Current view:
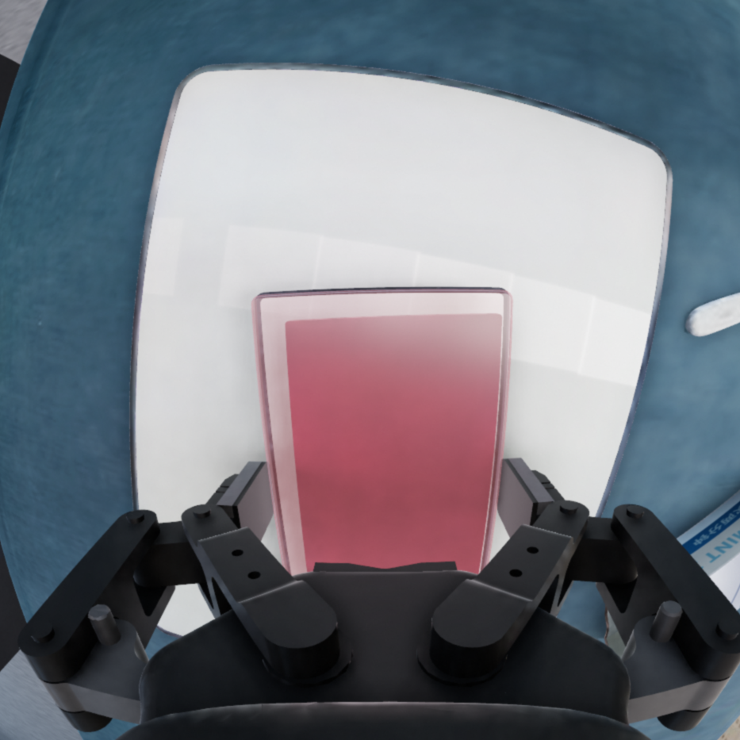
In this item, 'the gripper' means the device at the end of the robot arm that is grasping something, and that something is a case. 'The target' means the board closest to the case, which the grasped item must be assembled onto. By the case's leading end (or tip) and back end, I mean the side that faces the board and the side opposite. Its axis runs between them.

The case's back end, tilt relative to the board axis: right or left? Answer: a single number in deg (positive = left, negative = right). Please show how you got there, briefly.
Leading end at [385, 479]
10 mm back along its center line: [385, 492]
If it were straight, that would be at [385, 491]
The difference has a component of 0.3 px right
At about 2.88 px/mm, that's 0.3 / 2.88 = 0.1 mm
Its back end leans asin(0.1 / 10) = 1° that way, so its leading end points left
Final answer: -1

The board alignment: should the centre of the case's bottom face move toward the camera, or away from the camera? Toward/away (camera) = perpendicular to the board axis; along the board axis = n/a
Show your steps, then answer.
Leading end at [385, 479], board at [379, 433]
Gap along the axis ≈ 16.3 mm
Pushed straight on, it lands at [385, 462]
Its miss has a component of 29.2 px away from the camera
Scale that way ≈ 2.33 px/mm
Offset = 29.2 / 2.33 = 12.5 mm
Final answer: Toward

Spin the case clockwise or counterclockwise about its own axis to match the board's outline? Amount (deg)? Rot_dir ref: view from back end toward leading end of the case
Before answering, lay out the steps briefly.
Across its leading end, its midline runs from [271, 479] to [498, 475]
Matched to the board, that would run from [270, 459] to [494, 493]
So it's rolled about 11° counterclockwise
Final answer: Clockwise, 11°

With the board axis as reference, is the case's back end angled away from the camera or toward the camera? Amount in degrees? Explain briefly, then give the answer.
Leading end at [385, 479]
10 mm back along its center line: [385, 492]
If it were straight, that would be at [385, 491]
The difference has a component of 1.2 px away from the camera
At about 2.56 px/mm, that's 1.2 / 2.56 = 0.5 mm
Its back end leans asin(0.5 / 10) = 3° that way, so its leading end points toward the camera
Final answer: Away, 3°

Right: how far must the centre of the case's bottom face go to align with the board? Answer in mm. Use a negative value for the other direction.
-2.6

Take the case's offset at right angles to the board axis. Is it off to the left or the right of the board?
right

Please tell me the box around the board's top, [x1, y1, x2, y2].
[147, 61, 674, 687]

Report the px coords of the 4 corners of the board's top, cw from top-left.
[182, 61], [674, 151], [518, 687], [147, 628]

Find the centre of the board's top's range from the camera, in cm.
16.8 cm

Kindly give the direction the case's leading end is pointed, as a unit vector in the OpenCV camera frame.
[0.03, -0.25, 0.97]
